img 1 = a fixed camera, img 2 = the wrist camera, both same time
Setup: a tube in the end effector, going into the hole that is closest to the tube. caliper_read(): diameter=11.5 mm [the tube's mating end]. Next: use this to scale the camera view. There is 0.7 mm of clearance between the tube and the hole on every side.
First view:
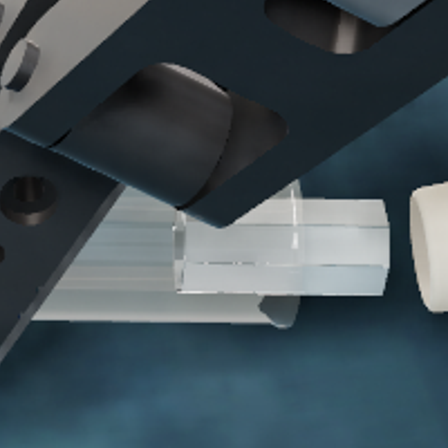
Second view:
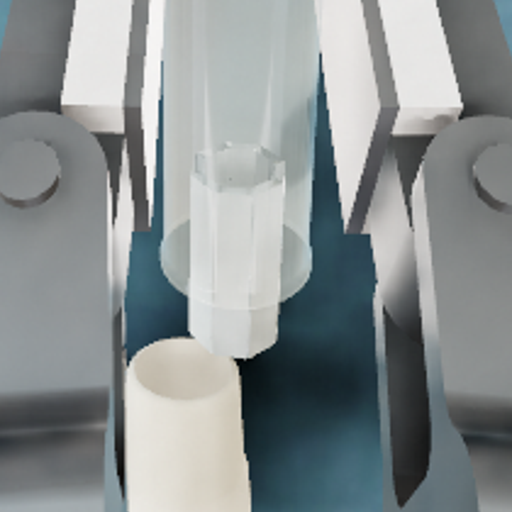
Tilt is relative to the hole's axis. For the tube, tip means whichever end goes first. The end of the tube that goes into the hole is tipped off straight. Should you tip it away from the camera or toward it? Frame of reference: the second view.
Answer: toward
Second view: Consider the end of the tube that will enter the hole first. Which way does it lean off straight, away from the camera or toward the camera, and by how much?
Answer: Away from the camera, 10°
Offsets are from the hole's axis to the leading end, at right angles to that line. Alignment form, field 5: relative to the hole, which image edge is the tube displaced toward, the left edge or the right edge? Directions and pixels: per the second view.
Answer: Right edge
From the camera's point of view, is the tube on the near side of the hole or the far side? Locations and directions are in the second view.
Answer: The far side.
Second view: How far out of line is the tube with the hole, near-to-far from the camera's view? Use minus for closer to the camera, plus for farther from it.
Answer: +3.9 mm
